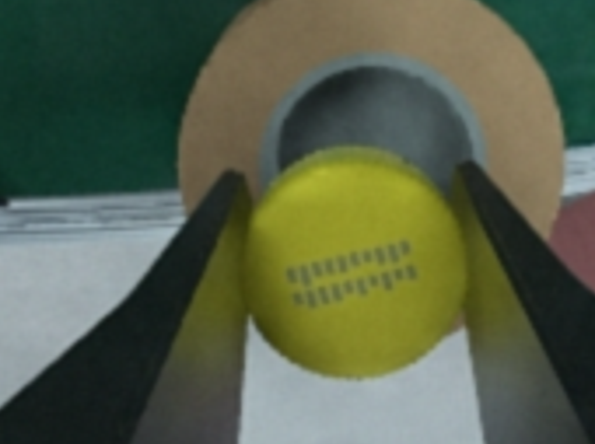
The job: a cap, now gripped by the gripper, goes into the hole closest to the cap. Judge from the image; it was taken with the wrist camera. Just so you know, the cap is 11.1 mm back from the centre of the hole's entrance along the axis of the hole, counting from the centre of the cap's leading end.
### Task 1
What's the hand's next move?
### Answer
Move the cap 3.7 mm right and 11.2 mm up in the image. Then guide it straight in.
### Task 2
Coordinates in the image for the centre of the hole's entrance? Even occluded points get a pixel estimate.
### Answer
[373, 166]
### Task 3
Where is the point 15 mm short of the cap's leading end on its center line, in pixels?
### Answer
[353, 267]
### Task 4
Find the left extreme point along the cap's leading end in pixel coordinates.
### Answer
[250, 244]
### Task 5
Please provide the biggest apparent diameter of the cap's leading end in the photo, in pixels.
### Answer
205 px
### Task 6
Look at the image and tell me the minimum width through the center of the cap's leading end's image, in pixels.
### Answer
195 px
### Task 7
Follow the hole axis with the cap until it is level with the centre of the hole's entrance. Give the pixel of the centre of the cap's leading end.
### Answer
[351, 232]
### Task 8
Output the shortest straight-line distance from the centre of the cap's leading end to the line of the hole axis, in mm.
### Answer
11.8 mm
